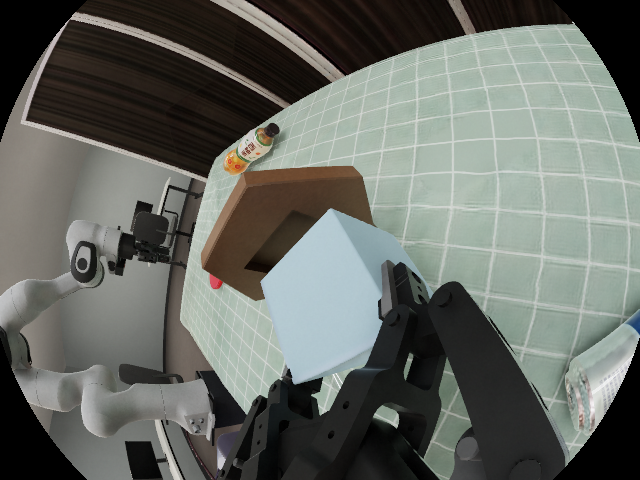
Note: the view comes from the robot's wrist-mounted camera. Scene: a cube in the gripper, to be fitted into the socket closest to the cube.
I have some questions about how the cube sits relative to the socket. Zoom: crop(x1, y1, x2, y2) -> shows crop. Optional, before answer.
crop(160, 40, 540, 420)
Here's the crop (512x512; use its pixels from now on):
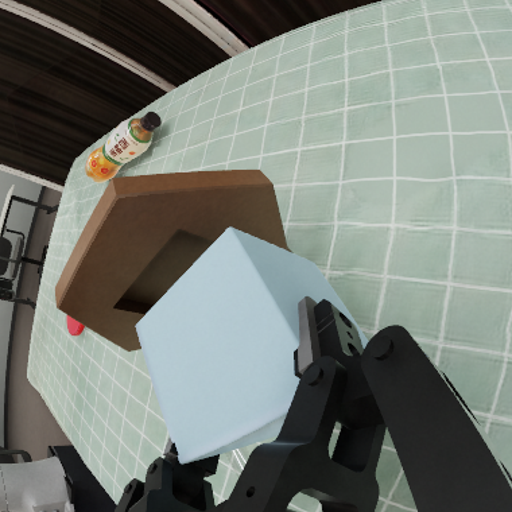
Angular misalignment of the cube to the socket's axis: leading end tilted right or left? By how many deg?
Right, 1°
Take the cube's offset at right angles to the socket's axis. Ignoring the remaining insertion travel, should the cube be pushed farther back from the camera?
Yes.
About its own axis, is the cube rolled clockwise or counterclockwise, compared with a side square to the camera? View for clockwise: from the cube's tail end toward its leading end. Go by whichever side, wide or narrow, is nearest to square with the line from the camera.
Counterclockwise
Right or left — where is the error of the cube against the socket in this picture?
Right
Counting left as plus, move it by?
18.4 mm
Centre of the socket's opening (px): x=186, y=284
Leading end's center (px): x=227, y=294
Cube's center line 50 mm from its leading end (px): x=272, y=384
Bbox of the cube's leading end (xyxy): [130, 221, 314, 336]
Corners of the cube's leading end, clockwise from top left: x=220, y=221, x=314, y=261, x=232, y=336, x=130, y=329
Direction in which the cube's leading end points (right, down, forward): [-0.36, -0.73, 0.58]
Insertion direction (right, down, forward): [-0.37, -0.71, 0.60]
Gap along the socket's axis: 36.2 mm
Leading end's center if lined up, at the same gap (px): x=206, y=331
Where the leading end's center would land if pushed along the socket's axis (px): x=202, y=246
